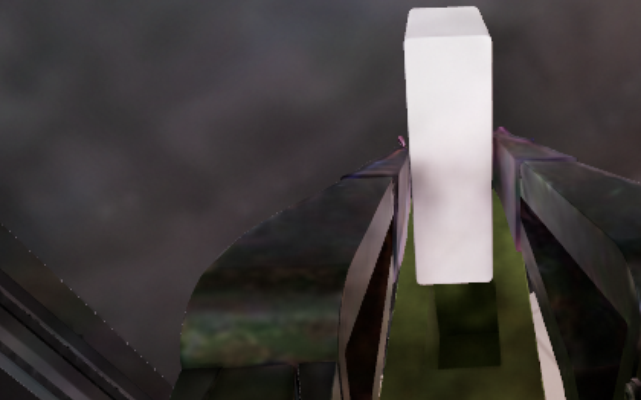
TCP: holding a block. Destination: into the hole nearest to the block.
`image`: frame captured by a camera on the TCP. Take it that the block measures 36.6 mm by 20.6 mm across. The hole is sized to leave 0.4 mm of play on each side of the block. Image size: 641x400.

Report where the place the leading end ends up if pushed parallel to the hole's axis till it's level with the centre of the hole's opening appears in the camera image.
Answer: [459, 303]
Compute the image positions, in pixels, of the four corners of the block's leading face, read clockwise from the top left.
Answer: [418, 211], [480, 209], [493, 282], [416, 285]
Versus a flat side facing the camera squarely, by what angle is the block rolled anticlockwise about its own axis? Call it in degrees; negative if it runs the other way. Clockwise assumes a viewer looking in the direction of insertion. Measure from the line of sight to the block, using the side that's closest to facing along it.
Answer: 1
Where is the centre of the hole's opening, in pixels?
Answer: [462, 316]
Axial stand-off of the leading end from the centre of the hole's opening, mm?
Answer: 22.3 mm
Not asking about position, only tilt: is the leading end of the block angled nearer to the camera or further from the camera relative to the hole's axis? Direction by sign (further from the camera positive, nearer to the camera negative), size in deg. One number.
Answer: -2
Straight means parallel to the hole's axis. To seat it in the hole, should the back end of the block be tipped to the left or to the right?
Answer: left
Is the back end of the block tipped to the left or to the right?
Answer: right
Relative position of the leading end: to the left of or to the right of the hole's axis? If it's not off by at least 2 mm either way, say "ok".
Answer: ok
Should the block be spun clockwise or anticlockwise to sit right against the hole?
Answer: clockwise
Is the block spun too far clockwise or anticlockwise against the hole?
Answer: anticlockwise
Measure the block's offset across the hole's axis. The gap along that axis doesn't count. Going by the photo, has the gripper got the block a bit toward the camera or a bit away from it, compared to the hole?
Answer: A bit away from the camera, 5.5 mm.
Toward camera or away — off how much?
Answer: 5.5 mm away from the camera.
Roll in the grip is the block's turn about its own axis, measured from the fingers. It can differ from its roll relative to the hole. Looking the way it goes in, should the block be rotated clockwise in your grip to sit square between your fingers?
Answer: No
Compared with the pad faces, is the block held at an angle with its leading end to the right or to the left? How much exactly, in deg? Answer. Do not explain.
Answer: right, 1°
